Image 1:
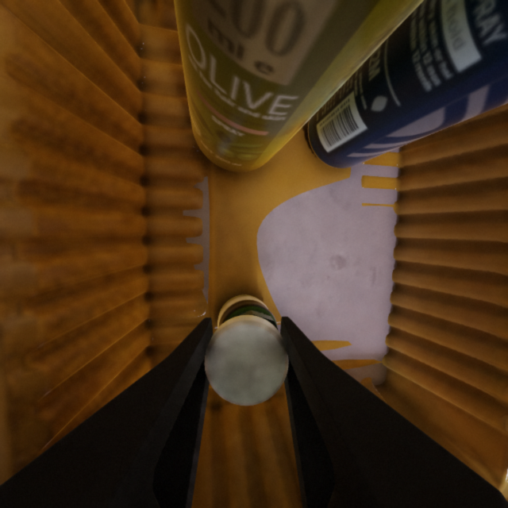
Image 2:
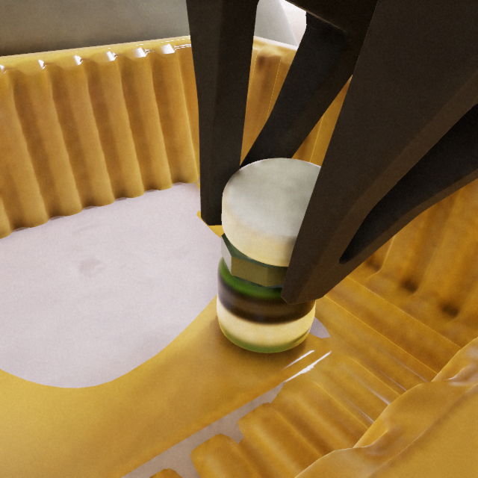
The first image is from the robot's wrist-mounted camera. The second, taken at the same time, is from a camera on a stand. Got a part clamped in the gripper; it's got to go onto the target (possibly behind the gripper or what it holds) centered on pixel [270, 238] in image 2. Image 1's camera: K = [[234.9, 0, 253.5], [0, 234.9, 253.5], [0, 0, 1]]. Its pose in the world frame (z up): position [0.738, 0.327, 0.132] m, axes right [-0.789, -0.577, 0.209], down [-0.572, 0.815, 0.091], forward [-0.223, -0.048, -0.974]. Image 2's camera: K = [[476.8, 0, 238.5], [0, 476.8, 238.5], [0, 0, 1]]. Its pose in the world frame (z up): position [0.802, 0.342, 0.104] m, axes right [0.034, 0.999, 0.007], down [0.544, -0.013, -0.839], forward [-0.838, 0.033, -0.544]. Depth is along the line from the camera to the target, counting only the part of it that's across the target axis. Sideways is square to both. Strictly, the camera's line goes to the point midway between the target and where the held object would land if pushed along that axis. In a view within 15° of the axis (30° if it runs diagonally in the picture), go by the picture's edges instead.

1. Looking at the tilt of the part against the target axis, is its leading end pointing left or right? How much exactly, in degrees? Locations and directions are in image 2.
left, 3 deg

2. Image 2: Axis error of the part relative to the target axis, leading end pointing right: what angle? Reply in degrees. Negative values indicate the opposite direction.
-3

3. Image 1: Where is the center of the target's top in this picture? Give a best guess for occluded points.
[253, 343]

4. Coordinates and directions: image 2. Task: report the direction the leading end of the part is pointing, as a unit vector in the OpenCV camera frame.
[-0.04, 0.70, 0.72]

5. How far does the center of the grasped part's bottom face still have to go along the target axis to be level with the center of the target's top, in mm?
8 mm

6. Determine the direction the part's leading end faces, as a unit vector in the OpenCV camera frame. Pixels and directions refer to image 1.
[-0.02, 0.02, 1.00]

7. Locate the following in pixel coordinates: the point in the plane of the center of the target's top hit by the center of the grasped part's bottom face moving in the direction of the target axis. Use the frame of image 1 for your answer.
[243, 345]

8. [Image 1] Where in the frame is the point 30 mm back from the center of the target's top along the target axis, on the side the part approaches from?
[272, 386]

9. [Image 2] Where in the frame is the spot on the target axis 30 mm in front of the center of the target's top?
[275, 135]

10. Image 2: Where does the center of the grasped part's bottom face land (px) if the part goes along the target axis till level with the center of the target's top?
[281, 245]

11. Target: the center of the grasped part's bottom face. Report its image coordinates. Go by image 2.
[283, 220]

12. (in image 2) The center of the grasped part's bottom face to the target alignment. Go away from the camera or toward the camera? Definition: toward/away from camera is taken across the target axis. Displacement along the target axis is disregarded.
away

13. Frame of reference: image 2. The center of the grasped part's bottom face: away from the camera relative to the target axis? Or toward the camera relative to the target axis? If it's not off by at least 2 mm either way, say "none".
toward

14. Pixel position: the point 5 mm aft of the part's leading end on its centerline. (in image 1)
[246, 359]

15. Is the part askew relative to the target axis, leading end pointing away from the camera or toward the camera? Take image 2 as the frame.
away

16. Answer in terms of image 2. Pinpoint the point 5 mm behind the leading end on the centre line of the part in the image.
[285, 206]

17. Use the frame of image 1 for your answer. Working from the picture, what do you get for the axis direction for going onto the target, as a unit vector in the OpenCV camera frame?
[-0.21, -0.09, 0.97]

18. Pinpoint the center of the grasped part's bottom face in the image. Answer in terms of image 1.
[246, 354]
